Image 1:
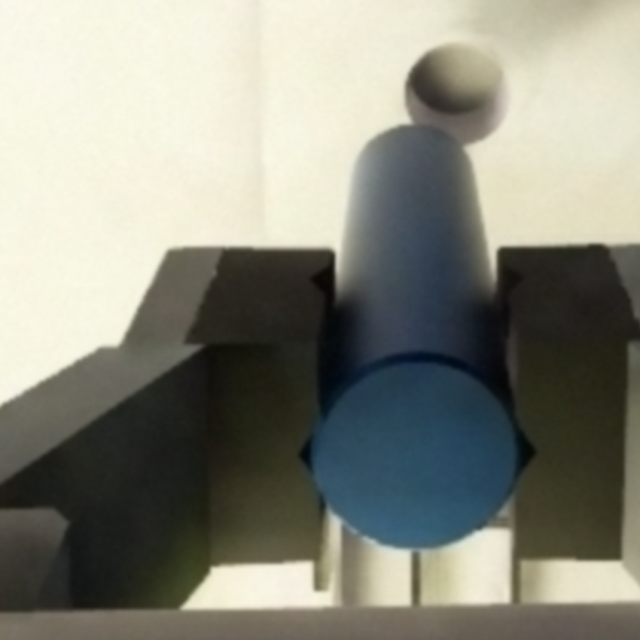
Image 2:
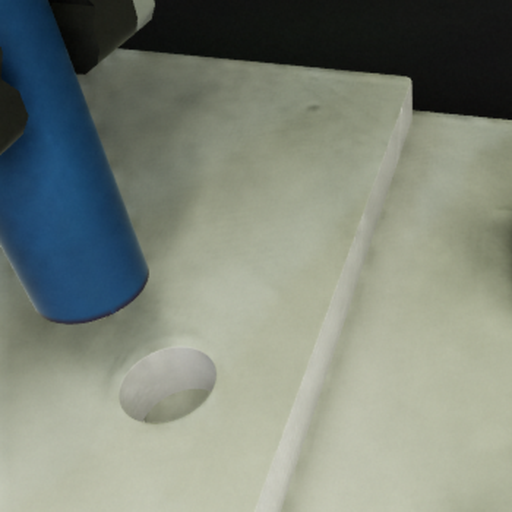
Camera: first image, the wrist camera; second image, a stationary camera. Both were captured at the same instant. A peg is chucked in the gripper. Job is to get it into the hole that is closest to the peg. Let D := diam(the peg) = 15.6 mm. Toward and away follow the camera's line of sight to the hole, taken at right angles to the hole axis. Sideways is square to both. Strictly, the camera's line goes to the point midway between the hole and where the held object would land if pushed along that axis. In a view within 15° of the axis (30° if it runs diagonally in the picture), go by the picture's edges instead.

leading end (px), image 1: (413, 183)
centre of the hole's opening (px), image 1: (458, 94)
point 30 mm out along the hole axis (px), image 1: (466, 174)
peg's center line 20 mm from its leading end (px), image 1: (414, 262)
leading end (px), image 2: (93, 286)
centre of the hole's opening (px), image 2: (168, 382)
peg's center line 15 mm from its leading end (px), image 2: (57, 206)
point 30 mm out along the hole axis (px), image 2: (122, 267)
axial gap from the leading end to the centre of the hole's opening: 32.9 mm
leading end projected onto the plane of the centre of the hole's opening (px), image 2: (150, 414)
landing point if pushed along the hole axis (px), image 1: (415, 94)
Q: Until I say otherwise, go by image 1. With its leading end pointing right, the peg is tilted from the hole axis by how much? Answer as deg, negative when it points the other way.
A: -1
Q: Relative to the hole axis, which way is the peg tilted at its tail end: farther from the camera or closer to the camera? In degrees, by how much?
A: 1 degree closer
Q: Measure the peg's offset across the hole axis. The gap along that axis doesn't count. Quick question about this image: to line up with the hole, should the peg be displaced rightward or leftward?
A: It should be displaced rightward.
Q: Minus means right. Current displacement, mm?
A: 6.8 mm
